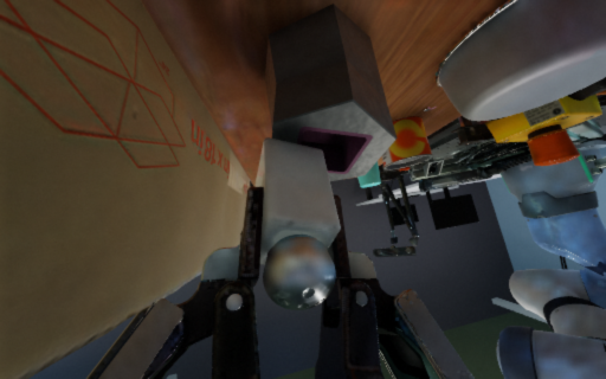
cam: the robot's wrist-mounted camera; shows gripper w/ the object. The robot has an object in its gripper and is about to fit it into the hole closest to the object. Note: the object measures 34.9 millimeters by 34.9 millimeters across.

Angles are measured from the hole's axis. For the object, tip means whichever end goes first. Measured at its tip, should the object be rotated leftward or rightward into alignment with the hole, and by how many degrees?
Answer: Rightward, 7°

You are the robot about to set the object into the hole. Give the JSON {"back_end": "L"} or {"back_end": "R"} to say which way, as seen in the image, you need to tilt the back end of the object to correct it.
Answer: {"back_end": "L"}

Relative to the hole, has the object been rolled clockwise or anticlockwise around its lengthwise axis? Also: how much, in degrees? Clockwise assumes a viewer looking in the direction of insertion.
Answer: clockwise, 8°

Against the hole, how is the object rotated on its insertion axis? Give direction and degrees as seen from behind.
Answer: Clockwise 8°

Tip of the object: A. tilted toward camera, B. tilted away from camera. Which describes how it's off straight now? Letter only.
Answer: B

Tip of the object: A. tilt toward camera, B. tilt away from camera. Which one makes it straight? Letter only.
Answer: A

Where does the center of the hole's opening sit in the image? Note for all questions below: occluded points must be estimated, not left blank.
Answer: (327, 154)

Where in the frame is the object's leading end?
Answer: (287, 168)

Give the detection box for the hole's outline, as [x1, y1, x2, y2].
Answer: [294, 129, 368, 172]

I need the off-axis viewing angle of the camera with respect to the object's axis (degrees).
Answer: 33°

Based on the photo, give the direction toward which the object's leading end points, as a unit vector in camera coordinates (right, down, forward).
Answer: [-0.12, -0.63, 0.77]

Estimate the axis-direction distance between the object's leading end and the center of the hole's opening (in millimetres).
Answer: 11 mm

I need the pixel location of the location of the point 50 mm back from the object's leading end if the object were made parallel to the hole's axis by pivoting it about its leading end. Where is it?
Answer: (285, 251)

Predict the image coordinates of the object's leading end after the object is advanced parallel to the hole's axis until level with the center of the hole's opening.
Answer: (288, 154)
